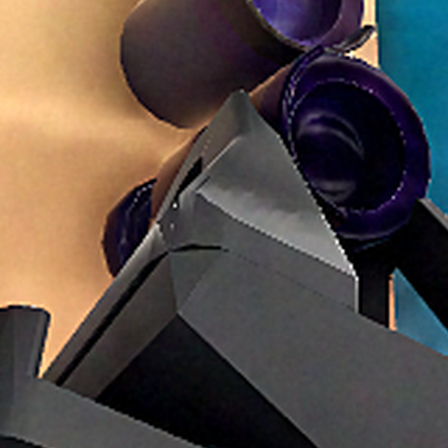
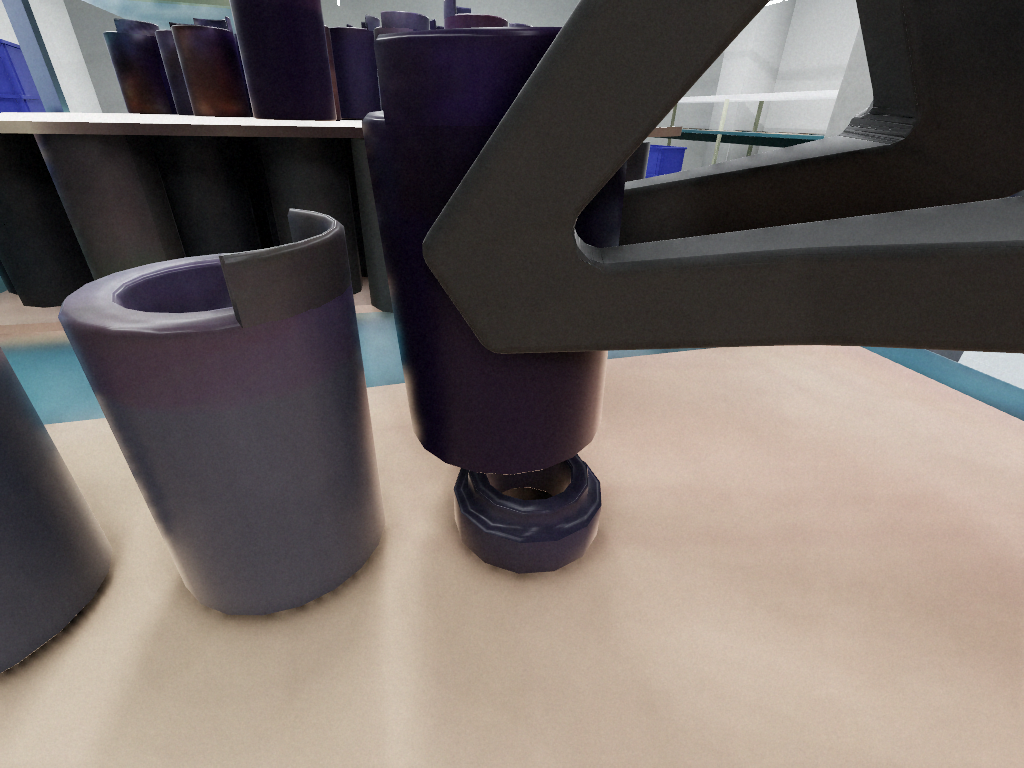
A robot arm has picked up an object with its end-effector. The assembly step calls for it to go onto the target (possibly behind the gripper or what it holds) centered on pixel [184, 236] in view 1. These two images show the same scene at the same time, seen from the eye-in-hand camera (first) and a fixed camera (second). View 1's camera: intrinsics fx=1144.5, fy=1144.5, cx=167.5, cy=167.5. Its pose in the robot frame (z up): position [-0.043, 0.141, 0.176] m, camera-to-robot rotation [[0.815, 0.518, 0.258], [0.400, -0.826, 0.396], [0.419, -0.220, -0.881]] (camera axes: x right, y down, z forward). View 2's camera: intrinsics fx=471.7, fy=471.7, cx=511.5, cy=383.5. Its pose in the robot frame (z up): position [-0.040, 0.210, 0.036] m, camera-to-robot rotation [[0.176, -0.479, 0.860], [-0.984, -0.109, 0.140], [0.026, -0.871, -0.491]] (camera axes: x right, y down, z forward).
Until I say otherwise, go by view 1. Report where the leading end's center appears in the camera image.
(226, 214)
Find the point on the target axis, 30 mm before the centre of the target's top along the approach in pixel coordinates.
(262, 205)
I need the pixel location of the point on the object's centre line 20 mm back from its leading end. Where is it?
(277, 185)
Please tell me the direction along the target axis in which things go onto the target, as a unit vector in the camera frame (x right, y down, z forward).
[-0.42, 0.22, 0.88]
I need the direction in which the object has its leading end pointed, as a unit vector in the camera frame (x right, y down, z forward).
[-0.38, 0.28, 0.88]
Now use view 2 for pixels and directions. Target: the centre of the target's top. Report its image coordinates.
(529, 468)
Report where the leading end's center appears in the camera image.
(506, 412)
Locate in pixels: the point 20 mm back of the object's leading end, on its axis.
(502, 298)
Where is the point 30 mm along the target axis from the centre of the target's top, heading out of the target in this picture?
(539, 295)
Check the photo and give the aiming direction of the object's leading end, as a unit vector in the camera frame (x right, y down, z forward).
[0.02, 0.84, 0.53]
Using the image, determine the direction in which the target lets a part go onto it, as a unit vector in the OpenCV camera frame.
[-0.03, 0.87, 0.49]
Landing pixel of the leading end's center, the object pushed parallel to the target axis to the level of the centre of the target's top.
(505, 455)
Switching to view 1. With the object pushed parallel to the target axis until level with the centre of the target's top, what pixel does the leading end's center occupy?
(205, 223)
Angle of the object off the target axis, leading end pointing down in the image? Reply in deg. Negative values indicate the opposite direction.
+4
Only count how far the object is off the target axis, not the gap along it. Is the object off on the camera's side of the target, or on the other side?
the other side
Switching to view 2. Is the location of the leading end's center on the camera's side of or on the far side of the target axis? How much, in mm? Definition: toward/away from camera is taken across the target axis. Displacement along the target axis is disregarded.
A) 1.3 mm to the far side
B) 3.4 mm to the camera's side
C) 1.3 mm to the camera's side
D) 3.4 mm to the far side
D
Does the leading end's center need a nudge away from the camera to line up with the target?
no
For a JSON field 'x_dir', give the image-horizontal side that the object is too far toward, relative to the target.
left
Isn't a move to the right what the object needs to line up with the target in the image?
Yes
